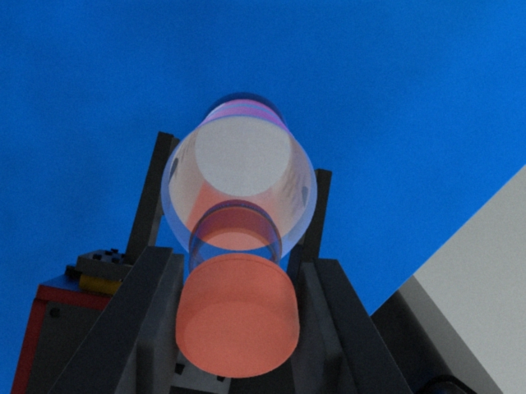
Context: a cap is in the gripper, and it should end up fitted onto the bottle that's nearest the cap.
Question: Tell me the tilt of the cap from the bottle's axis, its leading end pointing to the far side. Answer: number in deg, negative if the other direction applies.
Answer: -11
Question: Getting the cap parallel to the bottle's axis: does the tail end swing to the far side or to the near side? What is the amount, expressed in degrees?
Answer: Near side, 11°
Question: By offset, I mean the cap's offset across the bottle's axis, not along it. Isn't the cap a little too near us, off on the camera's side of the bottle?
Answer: No
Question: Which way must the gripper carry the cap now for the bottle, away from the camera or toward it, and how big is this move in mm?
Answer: Toward the camera, 4 mm.
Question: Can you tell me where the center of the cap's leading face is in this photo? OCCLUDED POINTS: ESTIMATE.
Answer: [239, 296]
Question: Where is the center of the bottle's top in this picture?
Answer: [234, 270]
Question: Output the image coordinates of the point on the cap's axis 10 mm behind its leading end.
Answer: [237, 324]
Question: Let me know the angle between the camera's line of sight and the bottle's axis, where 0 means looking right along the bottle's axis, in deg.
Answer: 28°
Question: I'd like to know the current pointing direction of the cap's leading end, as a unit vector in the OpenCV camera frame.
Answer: [-0.01, -0.49, 0.87]
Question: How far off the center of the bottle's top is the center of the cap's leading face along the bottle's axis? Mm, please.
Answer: 6 mm
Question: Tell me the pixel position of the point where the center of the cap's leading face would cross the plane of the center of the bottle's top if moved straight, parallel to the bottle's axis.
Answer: [239, 284]
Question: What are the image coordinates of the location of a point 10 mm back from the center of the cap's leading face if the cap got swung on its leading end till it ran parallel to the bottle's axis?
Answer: [238, 318]
